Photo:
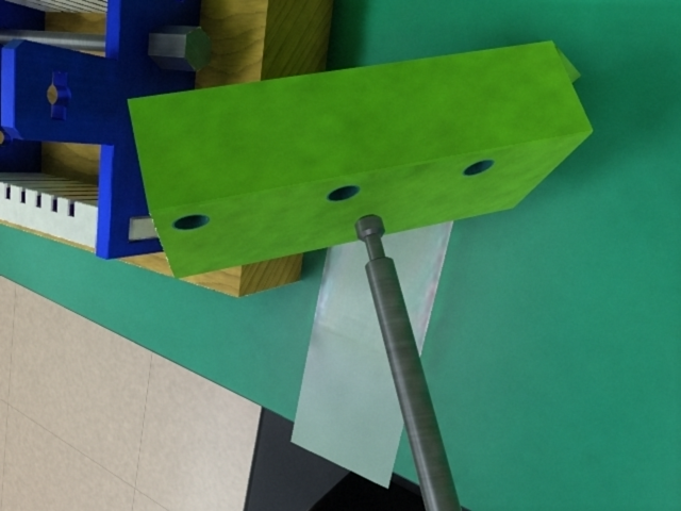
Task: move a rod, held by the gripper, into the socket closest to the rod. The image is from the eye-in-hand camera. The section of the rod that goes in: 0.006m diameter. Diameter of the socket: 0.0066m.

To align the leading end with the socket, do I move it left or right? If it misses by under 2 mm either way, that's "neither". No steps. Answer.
left
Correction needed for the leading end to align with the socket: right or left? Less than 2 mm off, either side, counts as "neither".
left
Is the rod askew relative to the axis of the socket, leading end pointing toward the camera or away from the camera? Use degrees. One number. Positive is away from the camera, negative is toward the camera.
+5
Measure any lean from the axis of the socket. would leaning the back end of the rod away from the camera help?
yes
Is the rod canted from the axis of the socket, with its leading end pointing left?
no
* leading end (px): (367, 219)
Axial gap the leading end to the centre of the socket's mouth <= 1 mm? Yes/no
no
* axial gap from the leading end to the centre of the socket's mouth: 7.1 mm
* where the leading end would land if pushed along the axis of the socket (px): (357, 189)
